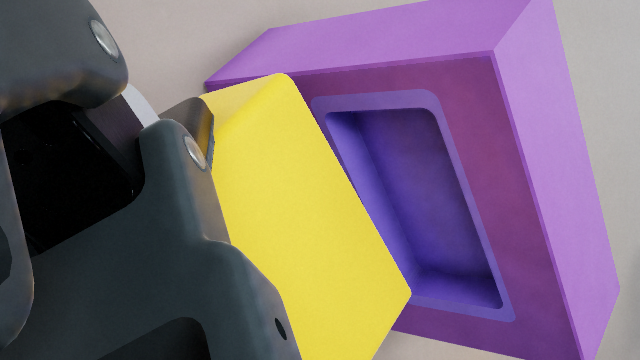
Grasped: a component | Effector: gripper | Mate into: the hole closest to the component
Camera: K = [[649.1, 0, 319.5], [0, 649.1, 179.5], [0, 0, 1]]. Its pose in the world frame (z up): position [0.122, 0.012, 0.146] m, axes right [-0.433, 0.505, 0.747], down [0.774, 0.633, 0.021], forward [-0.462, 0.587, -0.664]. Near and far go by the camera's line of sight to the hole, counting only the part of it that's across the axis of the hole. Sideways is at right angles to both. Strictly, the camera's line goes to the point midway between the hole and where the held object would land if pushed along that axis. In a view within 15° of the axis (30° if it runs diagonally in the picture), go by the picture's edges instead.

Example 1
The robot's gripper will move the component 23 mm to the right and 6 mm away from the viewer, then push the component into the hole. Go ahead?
No. Swing the component's rear end 2° away from the viewer, pivoting on its leading end. Turn it 6° clockwise, as seen from its rear end. Then make that move, and push it straight in.
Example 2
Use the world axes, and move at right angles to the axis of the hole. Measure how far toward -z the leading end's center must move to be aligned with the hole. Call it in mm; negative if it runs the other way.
-11
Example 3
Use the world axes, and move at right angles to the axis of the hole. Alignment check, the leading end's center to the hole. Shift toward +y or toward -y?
+y
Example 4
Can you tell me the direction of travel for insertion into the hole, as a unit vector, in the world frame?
[-0.98, 0.22, 0.00]
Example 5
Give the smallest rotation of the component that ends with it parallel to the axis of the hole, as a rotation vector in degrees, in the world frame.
[0, 2, 1]
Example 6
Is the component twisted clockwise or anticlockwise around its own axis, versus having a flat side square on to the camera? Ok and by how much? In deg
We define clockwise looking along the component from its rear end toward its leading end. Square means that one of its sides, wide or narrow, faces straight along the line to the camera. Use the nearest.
clockwise, 30°
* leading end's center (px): (307, 197)
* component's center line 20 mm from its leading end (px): (258, 255)
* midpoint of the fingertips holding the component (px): (246, 245)
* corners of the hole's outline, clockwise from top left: (320, 112), (431, 106), (505, 310), (404, 293)
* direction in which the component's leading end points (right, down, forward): [0.51, -0.60, 0.61]
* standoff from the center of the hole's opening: 20 mm
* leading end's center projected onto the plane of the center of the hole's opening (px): (351, 146)
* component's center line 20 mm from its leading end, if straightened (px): (256, 256)
